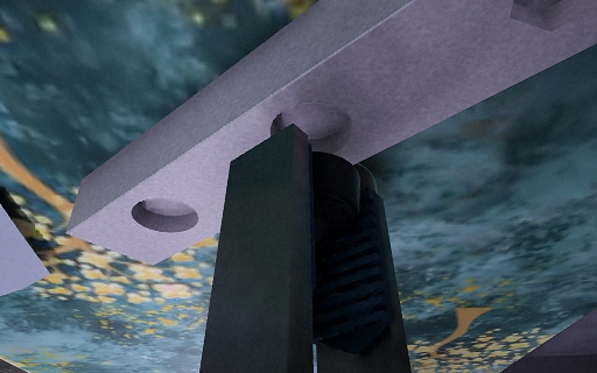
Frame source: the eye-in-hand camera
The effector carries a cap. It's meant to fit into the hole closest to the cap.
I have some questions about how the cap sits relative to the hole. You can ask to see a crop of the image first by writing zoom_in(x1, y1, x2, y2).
zoom_in(220, 70, 430, 280)
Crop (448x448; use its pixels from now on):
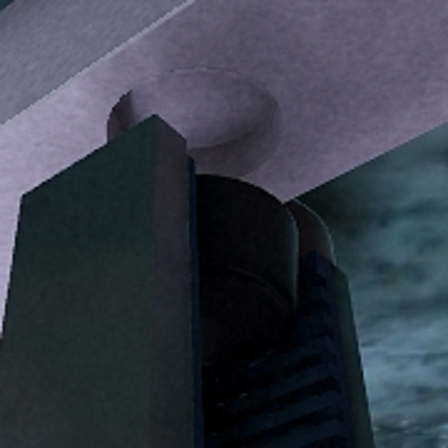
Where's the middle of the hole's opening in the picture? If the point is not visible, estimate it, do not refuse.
(195, 132)
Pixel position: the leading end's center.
(201, 233)
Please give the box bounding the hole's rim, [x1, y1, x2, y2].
[106, 68, 283, 187]
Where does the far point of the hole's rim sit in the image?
(198, 187)
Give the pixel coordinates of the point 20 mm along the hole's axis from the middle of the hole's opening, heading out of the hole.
(201, 241)
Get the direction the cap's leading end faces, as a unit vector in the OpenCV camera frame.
[0.06, -0.82, 0.58]
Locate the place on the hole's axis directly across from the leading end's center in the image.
(201, 241)
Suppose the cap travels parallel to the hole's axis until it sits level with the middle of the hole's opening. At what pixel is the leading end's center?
(194, 123)
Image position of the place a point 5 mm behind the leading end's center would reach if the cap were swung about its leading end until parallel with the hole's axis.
(203, 263)
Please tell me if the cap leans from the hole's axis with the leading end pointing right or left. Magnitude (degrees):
right, 5°
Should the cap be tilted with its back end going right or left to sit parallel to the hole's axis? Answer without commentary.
right
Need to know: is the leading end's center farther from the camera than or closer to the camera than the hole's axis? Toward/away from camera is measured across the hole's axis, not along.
closer
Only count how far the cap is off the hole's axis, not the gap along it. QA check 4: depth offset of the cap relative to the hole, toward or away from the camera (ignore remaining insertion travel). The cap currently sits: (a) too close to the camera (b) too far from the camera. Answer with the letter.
a
